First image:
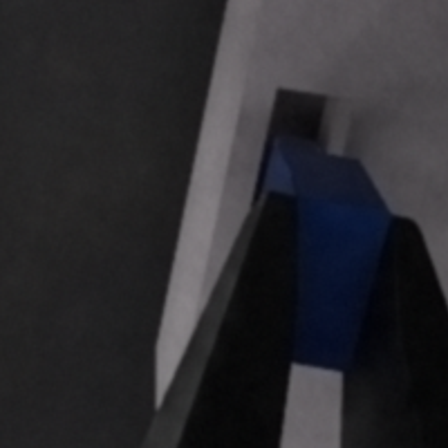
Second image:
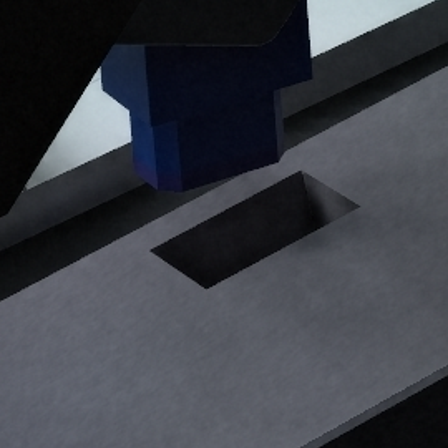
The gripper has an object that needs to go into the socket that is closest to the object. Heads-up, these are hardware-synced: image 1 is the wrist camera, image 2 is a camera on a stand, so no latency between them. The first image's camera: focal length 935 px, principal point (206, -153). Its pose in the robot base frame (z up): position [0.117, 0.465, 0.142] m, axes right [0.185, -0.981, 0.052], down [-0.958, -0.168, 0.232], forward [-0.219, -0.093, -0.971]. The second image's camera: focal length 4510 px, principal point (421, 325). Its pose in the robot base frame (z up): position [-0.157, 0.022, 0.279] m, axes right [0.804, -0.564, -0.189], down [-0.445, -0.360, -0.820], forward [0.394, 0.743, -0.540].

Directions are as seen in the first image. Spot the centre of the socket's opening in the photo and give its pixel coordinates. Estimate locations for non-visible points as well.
(302, 154)
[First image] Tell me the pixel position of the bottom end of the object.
(288, 191)
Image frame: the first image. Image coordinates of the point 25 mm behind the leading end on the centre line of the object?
(323, 278)
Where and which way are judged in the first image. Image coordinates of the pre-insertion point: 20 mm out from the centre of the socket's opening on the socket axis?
(324, 233)
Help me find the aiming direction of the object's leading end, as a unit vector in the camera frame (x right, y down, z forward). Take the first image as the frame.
[-0.09, -0.07, 0.99]
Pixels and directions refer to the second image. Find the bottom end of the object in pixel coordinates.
(214, 165)
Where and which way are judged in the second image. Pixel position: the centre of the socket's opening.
(254, 228)
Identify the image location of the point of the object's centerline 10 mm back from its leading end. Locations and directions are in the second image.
(207, 87)
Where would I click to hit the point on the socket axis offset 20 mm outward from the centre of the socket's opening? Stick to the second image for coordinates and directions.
(217, 82)
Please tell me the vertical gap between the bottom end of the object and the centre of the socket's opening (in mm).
8 mm
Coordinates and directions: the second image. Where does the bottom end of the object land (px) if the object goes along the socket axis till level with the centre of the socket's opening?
(229, 225)
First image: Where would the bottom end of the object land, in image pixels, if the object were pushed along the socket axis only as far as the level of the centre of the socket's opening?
(281, 160)
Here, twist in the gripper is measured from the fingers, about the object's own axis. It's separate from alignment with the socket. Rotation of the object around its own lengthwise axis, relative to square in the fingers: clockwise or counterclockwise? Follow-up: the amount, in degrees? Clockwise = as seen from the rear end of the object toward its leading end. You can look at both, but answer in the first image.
Counterclockwise, 1°
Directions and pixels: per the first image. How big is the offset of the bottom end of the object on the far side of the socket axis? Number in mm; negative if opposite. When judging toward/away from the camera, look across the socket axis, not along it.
0
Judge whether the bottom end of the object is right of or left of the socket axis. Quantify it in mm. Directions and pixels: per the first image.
Left, 4 mm
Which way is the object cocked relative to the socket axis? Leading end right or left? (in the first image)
Left
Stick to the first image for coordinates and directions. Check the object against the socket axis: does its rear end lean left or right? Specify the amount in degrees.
Right, 4°
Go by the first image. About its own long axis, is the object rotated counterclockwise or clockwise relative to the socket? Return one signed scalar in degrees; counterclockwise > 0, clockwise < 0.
-3
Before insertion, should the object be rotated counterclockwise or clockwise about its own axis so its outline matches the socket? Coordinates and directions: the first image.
Counterclockwise
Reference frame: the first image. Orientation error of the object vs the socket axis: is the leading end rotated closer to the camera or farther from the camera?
Farther
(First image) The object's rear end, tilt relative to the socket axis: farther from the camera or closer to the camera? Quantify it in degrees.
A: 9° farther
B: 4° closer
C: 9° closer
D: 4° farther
C
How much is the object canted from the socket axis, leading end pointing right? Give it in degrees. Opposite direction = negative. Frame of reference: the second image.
-9
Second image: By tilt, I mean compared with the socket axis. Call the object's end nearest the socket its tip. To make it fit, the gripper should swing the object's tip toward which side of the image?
Right
